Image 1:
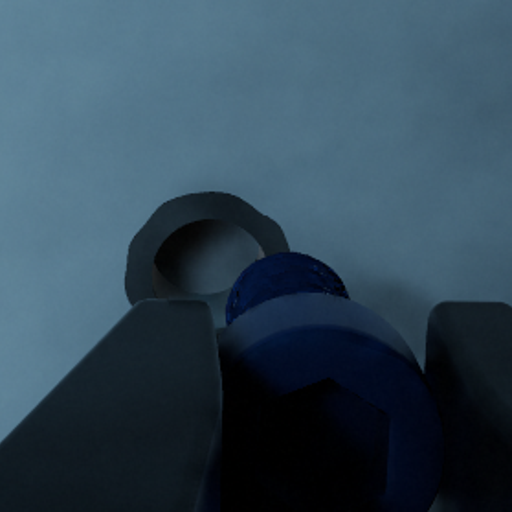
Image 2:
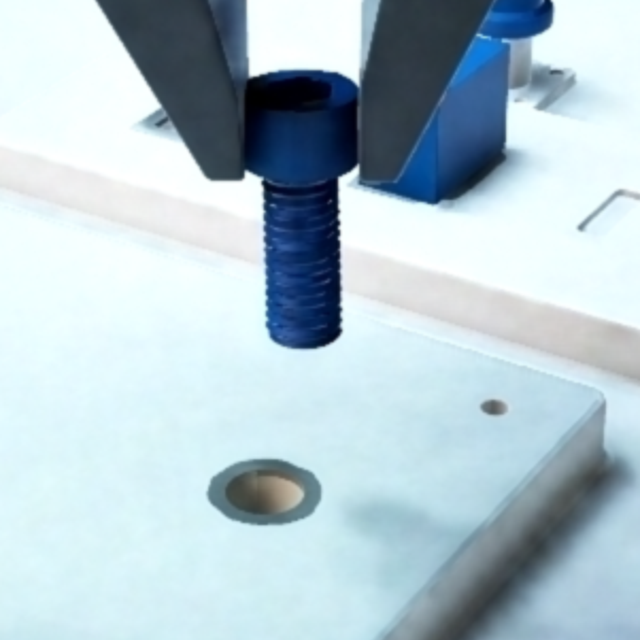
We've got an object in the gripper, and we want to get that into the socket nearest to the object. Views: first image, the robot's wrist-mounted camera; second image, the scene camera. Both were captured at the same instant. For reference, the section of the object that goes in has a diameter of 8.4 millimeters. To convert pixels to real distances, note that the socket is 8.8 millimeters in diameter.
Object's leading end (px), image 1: (288, 312)
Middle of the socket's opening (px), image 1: (210, 276)
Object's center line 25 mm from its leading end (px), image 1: (319, 421)
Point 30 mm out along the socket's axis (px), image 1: (232, 420)
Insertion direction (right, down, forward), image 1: [0.01, -0.14, 0.99]
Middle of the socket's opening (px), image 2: (264, 491)
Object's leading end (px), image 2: (304, 332)
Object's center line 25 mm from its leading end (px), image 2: (300, 116)
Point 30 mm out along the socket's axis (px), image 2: (262, 255)
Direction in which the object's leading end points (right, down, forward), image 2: [0.02, 0.90, 0.43]
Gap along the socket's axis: 18.8 mm
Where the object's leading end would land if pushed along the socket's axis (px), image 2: (303, 476)
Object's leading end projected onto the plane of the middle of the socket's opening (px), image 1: (266, 235)
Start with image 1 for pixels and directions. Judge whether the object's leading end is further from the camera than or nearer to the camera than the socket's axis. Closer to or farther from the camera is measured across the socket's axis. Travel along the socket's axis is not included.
Nearer
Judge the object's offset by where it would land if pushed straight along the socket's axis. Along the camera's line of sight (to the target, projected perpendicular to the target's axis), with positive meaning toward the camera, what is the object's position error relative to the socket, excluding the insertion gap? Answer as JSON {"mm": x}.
{"mm": 2.2}
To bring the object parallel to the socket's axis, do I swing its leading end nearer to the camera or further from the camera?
Nearer
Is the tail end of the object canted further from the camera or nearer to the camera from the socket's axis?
Nearer
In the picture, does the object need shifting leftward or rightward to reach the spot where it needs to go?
It needs shifting leftward.
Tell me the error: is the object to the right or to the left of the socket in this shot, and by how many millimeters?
To the right, 4.8 millimeters
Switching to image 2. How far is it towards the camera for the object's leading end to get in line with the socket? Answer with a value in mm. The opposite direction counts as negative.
3.0
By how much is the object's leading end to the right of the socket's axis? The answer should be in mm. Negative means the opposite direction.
4.4
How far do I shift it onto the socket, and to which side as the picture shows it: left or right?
4.4 mm to the left
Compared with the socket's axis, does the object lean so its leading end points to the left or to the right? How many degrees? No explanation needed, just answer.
Right, 0.9°
